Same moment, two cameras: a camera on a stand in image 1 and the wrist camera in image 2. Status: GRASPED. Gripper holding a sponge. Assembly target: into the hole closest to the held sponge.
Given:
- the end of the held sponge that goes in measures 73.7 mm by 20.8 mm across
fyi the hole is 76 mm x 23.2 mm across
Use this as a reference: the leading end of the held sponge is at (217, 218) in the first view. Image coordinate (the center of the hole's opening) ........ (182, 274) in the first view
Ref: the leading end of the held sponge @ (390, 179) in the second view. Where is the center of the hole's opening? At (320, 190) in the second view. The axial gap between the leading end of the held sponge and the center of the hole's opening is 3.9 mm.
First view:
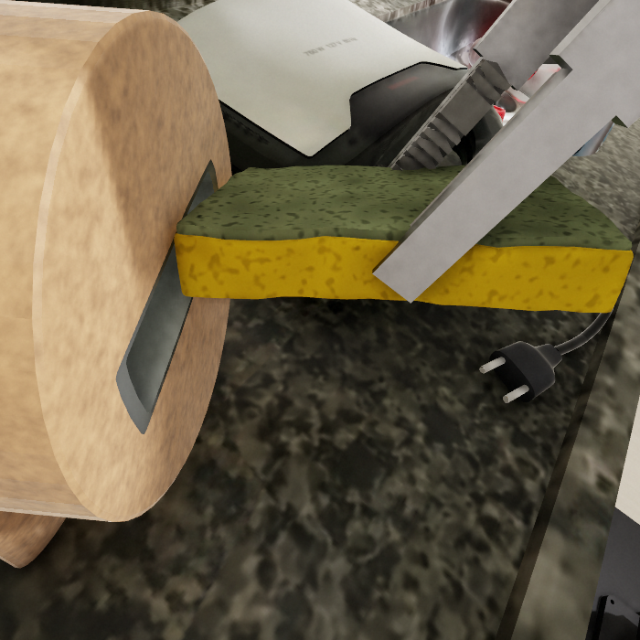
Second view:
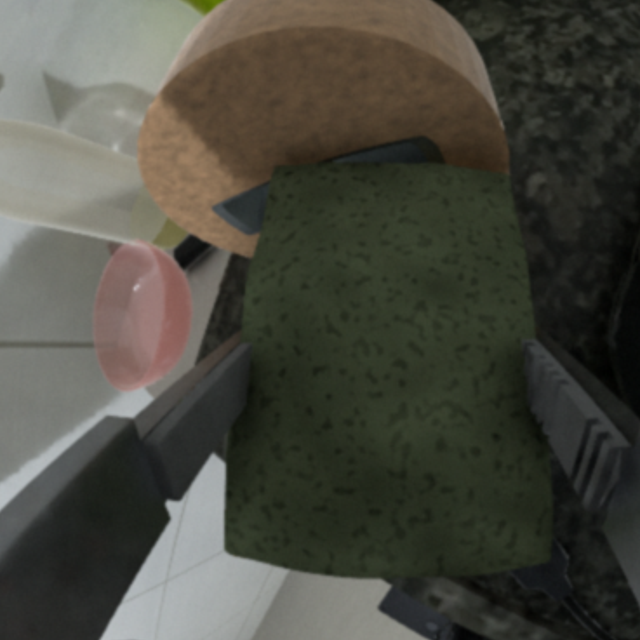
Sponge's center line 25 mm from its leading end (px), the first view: (294, 220)
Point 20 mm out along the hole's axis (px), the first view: (252, 280)
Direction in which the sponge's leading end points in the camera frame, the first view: [-1.00, -0.04, 0.08]
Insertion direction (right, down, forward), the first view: [-1.00, -0.09, 0.02]
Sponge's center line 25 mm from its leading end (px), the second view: (390, 245)
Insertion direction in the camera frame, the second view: [-0.01, -0.98, 0.22]
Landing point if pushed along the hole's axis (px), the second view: (390, 170)
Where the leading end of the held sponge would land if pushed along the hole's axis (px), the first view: (205, 217)
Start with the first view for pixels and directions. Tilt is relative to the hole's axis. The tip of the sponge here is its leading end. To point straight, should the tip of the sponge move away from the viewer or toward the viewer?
toward
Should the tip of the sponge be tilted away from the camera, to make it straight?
No
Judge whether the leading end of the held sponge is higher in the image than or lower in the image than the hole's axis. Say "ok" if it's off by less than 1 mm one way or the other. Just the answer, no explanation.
Higher
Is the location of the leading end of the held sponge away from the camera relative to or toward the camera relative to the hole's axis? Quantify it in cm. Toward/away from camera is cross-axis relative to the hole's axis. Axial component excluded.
Away, 1.84 cm
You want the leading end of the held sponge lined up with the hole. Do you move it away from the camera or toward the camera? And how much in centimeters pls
Toward, 1.84 cm
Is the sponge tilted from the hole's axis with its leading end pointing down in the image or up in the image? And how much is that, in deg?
Down, 3 degrees
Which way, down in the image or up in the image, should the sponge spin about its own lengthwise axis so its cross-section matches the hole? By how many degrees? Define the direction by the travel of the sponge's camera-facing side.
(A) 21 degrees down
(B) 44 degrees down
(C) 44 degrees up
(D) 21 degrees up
A
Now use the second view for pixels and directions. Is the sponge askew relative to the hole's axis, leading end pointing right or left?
Right
